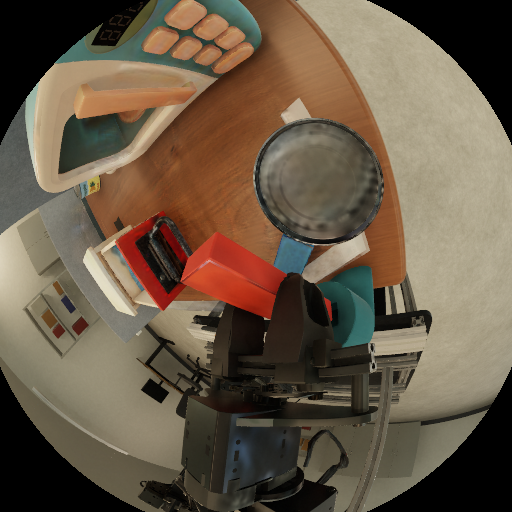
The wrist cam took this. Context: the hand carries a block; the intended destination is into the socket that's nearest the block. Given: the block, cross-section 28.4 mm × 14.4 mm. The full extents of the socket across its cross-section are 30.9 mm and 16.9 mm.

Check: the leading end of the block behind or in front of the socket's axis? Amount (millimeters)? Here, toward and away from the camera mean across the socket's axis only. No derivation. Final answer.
0.1 mm in front
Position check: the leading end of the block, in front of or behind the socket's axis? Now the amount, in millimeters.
0.1 mm in front
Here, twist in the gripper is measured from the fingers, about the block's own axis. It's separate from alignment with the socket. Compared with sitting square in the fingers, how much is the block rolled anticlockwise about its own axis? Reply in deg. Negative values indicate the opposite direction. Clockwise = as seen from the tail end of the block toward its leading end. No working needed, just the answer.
0
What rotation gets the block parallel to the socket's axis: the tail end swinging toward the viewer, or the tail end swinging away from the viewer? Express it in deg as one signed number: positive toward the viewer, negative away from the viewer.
-5
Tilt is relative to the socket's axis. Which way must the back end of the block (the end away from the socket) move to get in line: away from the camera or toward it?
Away from the camera
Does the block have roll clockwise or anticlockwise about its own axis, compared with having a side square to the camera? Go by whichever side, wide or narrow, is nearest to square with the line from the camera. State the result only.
anticlockwise
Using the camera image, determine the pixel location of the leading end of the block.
(314,315)
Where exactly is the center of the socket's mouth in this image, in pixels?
(319,318)
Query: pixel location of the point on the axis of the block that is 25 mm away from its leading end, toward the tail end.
(291,305)
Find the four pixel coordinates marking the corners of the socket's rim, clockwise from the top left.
(303,312), (337,301), (338,325), (302,333)
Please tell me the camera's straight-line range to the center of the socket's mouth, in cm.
14.1 cm
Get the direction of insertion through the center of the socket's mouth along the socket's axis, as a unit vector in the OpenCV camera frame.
[0.79, 0.44, 0.43]
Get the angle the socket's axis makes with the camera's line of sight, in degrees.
39
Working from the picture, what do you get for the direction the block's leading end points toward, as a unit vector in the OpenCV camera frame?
[0.74, 0.45, 0.50]
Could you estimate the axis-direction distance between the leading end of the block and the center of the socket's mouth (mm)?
6.8
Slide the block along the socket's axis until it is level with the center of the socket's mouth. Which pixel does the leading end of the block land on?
(319,318)
